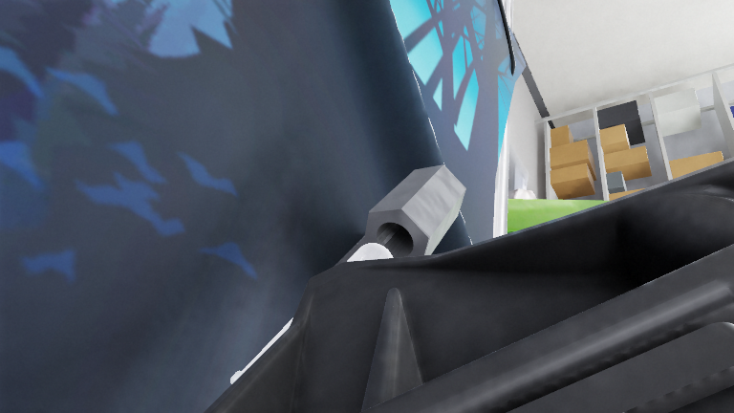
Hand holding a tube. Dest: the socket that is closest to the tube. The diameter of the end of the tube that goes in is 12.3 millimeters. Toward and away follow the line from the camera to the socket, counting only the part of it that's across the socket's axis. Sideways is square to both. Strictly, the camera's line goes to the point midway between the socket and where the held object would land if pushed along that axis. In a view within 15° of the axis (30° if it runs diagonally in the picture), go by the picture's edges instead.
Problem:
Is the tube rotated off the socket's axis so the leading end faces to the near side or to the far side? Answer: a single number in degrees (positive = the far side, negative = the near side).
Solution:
-15

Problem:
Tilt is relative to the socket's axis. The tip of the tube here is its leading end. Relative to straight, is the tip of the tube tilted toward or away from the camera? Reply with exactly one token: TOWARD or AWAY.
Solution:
TOWARD

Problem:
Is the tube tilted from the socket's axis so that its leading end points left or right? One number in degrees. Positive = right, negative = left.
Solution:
1

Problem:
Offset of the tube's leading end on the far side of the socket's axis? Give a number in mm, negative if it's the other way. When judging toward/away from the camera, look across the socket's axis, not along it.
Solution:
-1

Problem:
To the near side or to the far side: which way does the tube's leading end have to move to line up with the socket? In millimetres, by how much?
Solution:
1 mm to the far side

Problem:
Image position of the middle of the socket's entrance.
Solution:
(394, 240)

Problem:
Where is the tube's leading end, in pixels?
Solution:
(384, 251)

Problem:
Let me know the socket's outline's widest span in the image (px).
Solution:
41

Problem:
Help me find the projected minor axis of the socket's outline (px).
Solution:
31

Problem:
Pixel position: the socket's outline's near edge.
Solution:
(405, 228)

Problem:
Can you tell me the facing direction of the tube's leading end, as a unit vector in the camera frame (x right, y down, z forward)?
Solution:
[0.59, -0.57, 0.58]

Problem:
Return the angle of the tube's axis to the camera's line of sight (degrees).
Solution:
58

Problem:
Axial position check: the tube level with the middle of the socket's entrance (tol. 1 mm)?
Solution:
No

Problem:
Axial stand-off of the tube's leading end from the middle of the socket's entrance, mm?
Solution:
8 mm
